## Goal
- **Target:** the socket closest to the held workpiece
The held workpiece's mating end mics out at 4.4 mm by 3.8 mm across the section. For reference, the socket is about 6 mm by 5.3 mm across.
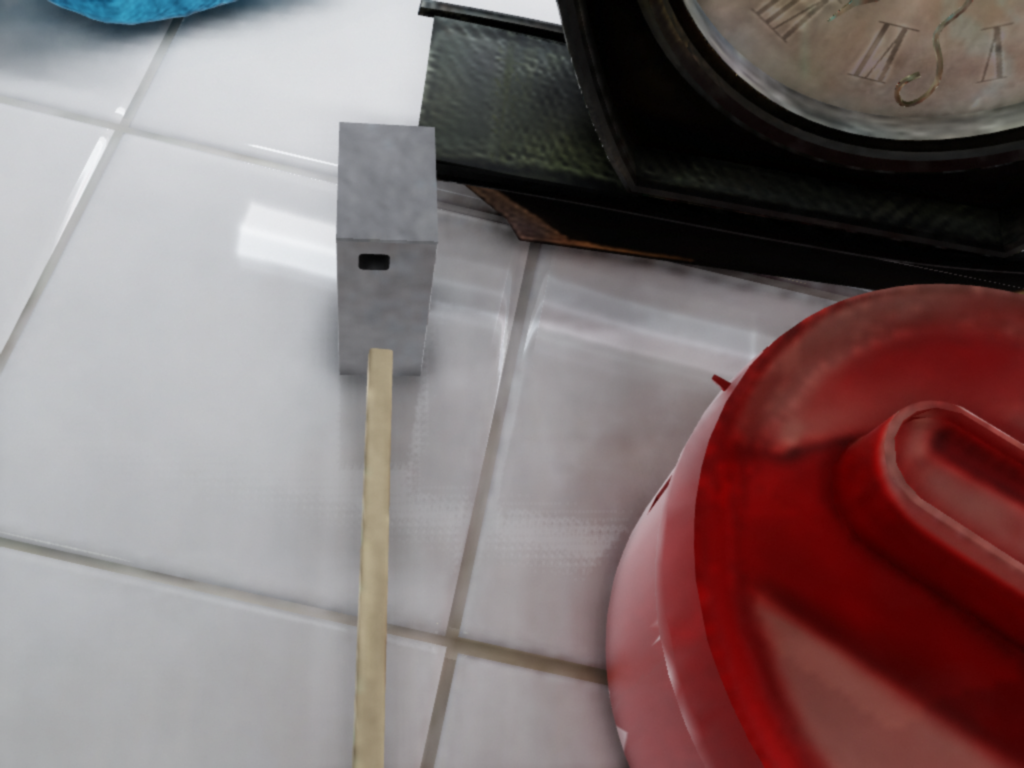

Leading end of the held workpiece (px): (380,354)
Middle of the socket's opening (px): (374,262)
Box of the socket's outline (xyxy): [358, 253, 390, 270]
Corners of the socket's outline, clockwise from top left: (358,253), (390,254), (389,270), (358,269)
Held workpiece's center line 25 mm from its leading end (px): (376,474)
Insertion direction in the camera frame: [-0.06, -0.88, 0.46]
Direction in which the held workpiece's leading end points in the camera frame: [-0.04, -0.87, 0.49]
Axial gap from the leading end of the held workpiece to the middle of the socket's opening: 17.9 mm
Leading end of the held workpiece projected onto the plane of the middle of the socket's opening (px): (380,275)

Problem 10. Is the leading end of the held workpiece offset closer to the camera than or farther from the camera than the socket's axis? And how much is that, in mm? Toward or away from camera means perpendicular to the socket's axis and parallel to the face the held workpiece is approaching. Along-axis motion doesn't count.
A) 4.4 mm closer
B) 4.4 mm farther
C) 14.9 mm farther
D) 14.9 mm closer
B

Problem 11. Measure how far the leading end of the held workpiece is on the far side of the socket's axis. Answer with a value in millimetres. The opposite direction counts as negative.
4.4

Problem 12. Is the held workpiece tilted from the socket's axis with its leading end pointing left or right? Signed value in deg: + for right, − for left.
1

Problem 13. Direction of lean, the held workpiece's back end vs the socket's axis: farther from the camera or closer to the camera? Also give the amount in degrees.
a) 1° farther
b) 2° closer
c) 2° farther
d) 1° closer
b

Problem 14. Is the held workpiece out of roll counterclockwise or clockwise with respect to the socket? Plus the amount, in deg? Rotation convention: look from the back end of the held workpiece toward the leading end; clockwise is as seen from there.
5° clockwise
